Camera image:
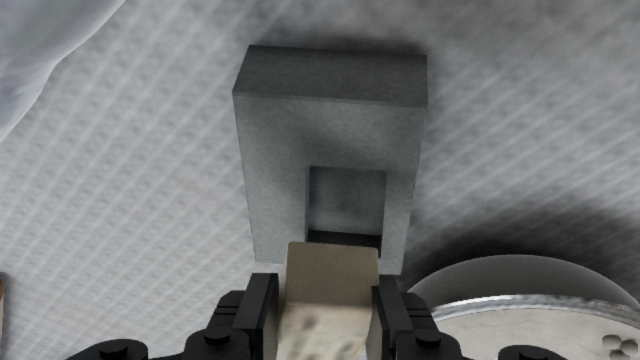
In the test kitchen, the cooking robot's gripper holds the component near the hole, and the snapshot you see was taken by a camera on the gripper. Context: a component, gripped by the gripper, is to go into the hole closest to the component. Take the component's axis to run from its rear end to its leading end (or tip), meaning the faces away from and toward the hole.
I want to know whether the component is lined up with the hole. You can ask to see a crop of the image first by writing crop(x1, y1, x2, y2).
crop(160, 50, 460, 350)
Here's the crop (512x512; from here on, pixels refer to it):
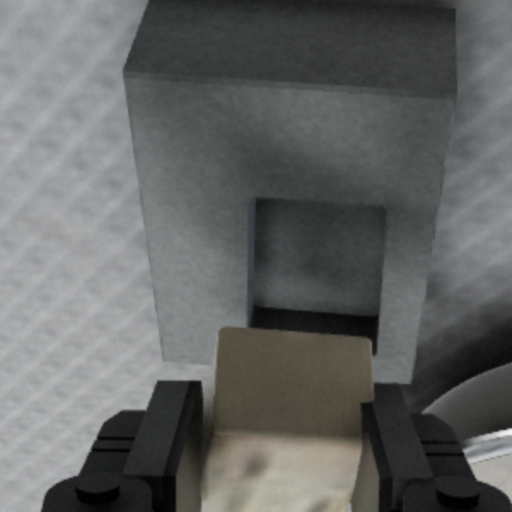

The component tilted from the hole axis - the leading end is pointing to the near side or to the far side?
near side

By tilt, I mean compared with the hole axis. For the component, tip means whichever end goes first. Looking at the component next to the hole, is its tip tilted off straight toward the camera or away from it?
Its tip is tilted off toward the camera.

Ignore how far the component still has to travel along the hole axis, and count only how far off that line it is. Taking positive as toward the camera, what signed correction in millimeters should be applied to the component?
-3 mm

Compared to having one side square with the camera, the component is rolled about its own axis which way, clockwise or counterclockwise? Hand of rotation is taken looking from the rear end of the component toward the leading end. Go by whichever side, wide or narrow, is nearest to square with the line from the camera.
clockwise

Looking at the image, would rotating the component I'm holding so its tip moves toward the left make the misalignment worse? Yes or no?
Yes

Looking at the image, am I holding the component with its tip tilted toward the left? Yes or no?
Yes

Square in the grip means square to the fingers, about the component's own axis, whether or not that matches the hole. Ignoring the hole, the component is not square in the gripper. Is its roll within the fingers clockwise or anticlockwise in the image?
Clockwise

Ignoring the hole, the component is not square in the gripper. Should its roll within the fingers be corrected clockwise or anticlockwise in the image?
Anticlockwise

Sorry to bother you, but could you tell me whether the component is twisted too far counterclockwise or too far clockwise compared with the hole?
Clockwise

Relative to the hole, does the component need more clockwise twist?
No.
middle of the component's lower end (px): (276, 393)
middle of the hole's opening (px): (313, 282)
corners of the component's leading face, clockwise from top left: (210, 321), (378, 336), (329, 450), (192, 440)
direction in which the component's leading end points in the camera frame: [0.02, -0.80, 0.60]
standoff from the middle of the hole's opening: 28 mm
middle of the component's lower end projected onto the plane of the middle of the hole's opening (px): (293, 270)
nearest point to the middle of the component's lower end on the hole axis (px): (299, 405)
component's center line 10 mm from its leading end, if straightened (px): (269, 444)
